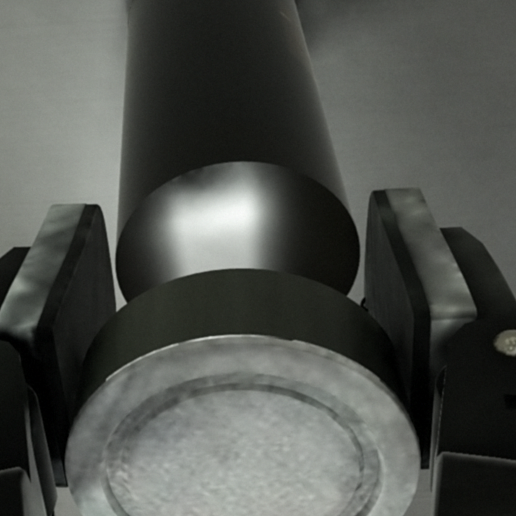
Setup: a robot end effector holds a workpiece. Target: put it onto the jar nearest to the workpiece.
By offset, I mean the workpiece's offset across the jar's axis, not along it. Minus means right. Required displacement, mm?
-1.5 mm
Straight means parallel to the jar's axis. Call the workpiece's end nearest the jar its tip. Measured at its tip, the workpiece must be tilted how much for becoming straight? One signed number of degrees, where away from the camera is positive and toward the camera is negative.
-5°
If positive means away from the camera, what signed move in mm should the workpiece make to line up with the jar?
+9.6 mm
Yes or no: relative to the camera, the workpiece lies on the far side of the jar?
No
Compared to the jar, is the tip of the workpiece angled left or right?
Right.
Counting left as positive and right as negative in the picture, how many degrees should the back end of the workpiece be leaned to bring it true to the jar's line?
-3°
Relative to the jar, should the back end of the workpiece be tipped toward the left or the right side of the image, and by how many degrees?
Toward the right side, 3 degrees
